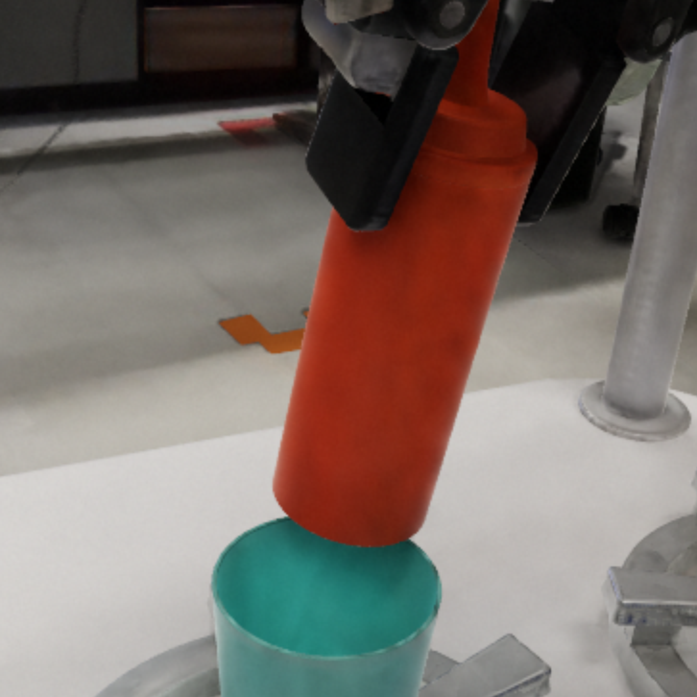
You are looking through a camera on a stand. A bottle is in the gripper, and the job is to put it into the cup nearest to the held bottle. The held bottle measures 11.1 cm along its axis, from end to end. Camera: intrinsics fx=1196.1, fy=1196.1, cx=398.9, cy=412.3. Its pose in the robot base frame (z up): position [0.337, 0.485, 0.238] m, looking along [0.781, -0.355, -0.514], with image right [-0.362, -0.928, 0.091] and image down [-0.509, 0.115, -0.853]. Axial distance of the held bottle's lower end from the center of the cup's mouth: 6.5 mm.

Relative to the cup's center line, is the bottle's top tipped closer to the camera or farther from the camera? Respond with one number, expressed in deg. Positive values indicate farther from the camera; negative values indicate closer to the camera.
0
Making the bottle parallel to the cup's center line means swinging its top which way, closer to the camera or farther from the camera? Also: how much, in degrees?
0°
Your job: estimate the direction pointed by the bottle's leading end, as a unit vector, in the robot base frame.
[0.05, 0.13, -0.99]
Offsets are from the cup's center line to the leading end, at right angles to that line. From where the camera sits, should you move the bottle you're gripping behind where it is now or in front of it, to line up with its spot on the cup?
In front
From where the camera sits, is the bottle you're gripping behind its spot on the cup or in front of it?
Behind
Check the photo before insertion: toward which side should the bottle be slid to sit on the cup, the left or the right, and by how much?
The left, 3.2 mm
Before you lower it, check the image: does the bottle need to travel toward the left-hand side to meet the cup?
Yes
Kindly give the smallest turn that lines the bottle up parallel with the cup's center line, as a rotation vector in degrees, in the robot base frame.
[-8, 3, 0]
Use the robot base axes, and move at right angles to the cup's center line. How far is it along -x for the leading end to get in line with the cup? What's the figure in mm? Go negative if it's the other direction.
18.3
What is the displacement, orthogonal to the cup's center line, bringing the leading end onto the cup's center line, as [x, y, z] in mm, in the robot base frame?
[-18.3, 10.7, 0.0]
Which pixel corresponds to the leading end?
x=349, y=497
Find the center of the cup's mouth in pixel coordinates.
x=327, y=580
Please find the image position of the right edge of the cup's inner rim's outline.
x=437, y=588
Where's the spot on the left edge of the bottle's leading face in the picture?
x=271, y=482
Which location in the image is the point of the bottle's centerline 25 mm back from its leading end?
x=375, y=402
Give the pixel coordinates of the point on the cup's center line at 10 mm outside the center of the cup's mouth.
x=330, y=541
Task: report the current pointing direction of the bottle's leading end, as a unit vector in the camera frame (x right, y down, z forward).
[-0.23, 0.83, 0.50]
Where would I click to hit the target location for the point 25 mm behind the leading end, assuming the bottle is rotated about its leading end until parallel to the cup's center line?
x=357, y=400
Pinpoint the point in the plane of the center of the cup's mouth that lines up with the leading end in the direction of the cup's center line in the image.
x=347, y=521
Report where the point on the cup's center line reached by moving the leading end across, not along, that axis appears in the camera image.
x=329, y=555
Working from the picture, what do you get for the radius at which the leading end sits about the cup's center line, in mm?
21.2
